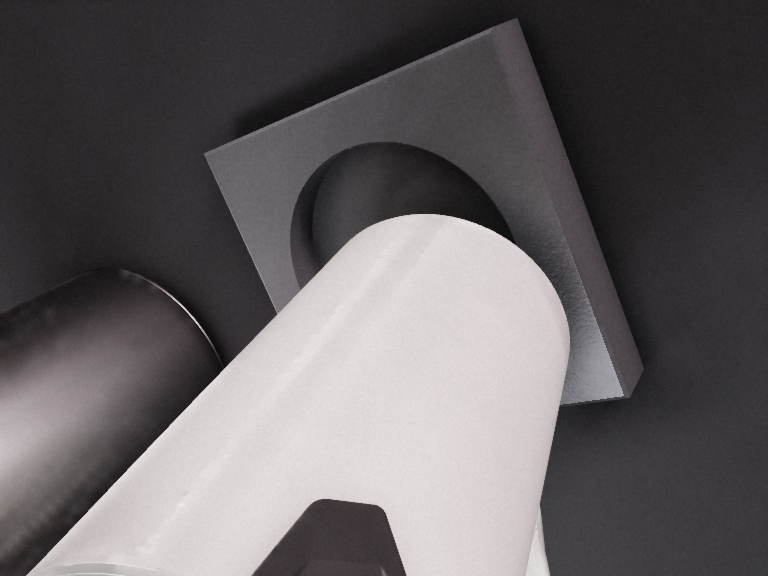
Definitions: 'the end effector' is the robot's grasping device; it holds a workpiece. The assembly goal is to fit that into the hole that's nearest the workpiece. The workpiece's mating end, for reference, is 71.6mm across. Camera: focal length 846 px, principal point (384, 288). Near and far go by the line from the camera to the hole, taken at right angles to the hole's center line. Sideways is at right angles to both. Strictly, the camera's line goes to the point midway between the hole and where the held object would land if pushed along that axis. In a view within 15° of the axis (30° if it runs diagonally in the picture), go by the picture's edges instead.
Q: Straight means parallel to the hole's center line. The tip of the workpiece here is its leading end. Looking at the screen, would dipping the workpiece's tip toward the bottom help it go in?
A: Yes
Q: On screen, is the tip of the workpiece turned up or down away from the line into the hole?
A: up
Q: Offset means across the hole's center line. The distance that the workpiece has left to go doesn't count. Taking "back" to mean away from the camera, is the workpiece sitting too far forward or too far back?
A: too far forward
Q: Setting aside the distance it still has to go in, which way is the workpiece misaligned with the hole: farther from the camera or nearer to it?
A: Nearer
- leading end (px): (444, 322)
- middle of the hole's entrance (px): (398, 269)
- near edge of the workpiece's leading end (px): (528, 251)
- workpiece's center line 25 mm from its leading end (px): (416, 376)
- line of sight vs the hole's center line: 36 degrees
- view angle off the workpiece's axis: 39 degrees
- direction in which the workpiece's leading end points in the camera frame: [0.35, -0.53, 0.78]
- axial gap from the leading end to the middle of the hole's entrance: 0.86 cm
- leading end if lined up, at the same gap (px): (385, 280)
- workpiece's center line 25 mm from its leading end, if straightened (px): (404, 363)
